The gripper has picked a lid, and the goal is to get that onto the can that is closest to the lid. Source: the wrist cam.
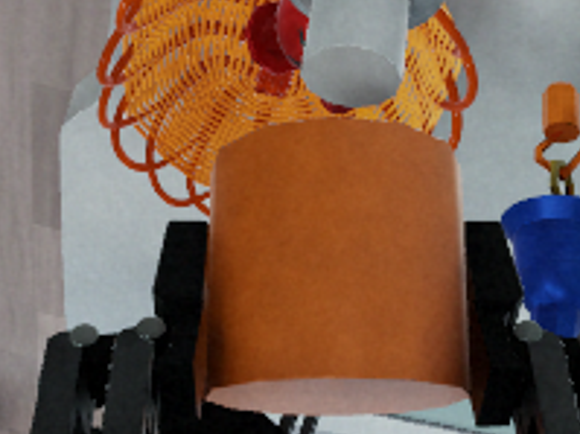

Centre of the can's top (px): [350, 78]
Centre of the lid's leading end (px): [335, 169]
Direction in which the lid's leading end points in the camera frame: [0.02, -0.96, 0.28]
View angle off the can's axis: 52.3°
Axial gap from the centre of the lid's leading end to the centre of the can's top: 17.4 mm
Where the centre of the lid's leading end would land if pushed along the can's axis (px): [346, 89]
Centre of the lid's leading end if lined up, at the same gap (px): [339, 158]
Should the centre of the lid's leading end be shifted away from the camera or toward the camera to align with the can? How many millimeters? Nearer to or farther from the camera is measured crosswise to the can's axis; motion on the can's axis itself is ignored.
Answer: 3.5 mm toward
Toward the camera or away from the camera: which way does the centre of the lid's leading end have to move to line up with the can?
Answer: Toward
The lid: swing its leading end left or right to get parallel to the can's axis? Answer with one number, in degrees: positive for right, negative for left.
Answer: 8.4
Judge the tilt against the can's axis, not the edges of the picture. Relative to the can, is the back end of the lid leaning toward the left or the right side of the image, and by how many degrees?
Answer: Toward the right side, 8.4 degrees
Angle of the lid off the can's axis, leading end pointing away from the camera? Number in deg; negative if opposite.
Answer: -9.6
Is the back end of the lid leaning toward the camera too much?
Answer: No
